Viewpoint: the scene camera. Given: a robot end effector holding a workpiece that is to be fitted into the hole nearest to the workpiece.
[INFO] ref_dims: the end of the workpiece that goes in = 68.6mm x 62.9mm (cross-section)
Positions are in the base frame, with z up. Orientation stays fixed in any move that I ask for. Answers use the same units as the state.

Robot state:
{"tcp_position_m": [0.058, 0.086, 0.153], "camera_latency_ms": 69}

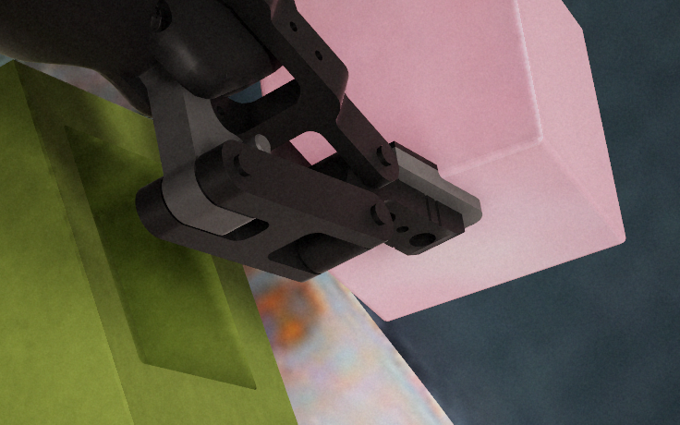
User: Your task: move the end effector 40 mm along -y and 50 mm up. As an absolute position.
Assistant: [0.058, 0.046, 0.203]
